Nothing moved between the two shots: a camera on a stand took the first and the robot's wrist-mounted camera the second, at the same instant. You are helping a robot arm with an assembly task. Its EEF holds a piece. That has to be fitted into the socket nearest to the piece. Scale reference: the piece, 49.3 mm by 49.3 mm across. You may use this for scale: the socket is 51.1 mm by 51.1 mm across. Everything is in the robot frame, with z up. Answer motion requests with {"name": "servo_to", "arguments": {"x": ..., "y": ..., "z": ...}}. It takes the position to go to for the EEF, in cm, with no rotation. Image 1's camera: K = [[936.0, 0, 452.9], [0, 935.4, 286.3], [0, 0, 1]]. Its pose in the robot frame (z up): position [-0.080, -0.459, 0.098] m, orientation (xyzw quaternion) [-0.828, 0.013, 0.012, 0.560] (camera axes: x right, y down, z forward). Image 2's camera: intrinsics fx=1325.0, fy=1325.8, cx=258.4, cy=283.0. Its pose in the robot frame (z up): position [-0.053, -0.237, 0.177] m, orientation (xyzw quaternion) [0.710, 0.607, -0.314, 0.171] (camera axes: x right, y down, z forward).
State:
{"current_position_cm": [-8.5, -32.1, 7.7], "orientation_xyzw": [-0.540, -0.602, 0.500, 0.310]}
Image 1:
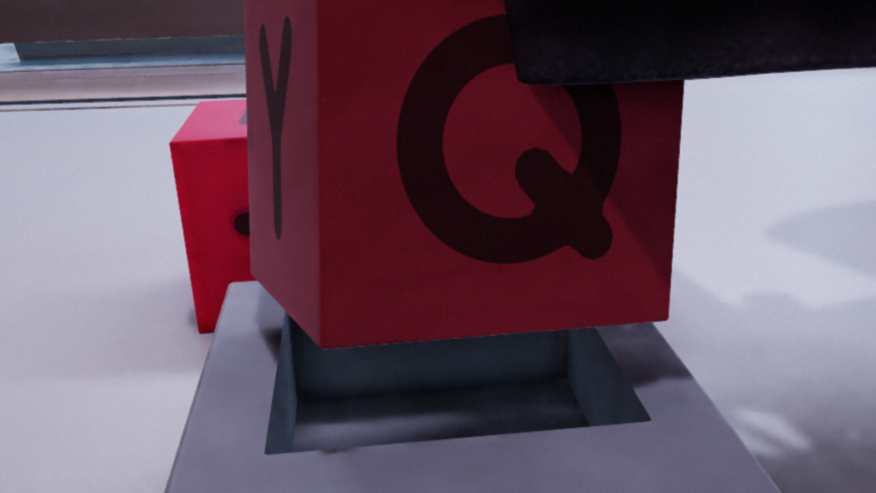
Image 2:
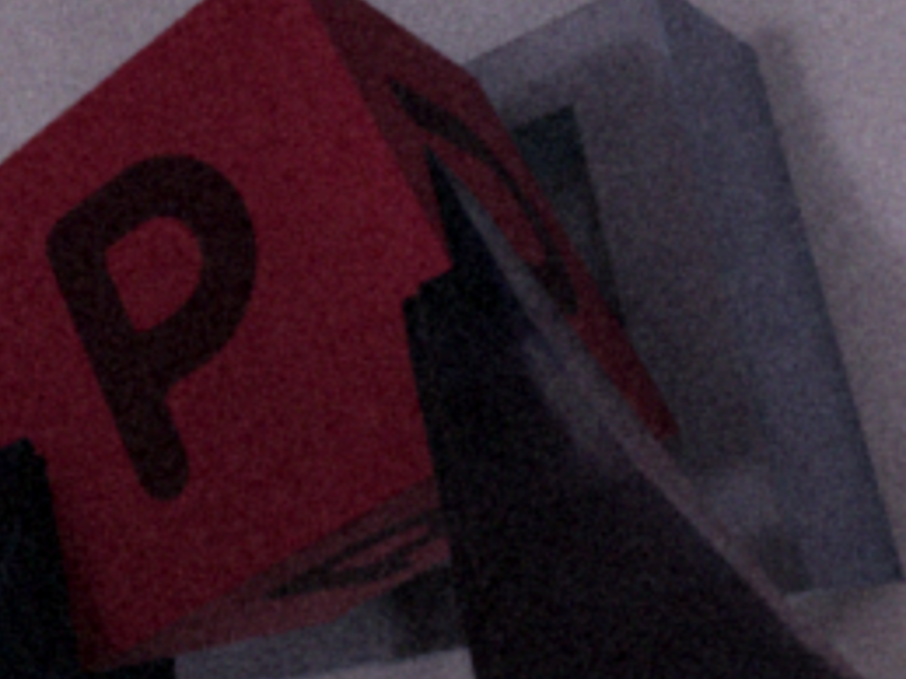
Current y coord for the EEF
-32.1
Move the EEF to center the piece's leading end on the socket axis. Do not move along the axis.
{"name": "servo_to", "arguments": {"x": -8.5, "y": -32.2, "z": 7.7}}
